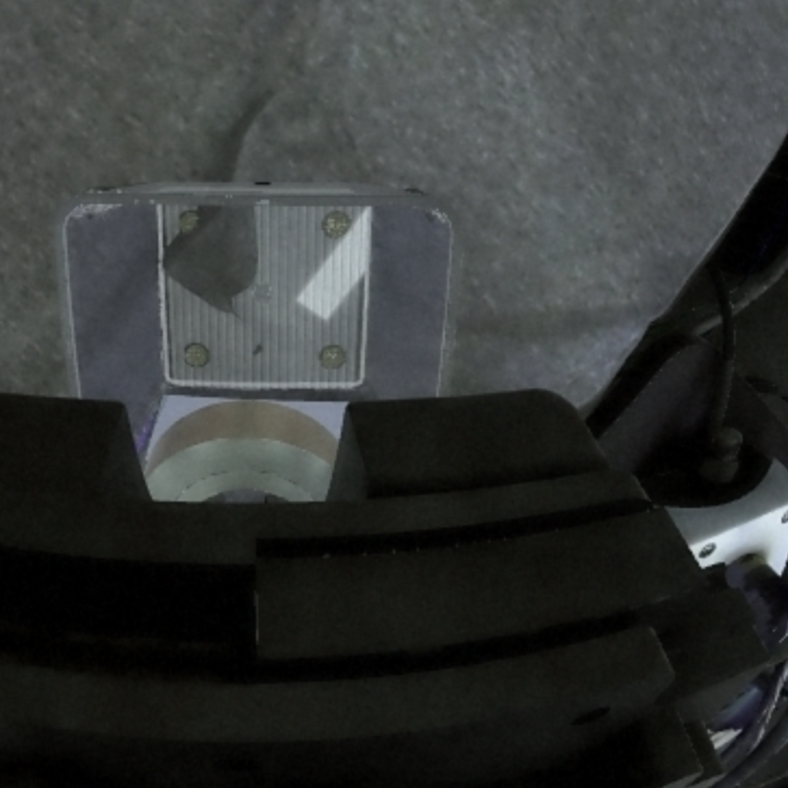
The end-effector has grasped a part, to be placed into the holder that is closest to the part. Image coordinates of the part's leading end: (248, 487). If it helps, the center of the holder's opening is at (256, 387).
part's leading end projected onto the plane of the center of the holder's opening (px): (250, 466)
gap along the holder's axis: 10 mm
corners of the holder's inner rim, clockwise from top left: (60, 202), (455, 205), (421, 524), (95, 517)
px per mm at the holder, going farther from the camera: 3.4
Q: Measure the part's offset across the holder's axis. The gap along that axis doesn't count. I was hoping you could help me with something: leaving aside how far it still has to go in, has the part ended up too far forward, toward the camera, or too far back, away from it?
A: back
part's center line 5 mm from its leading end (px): (248, 498)
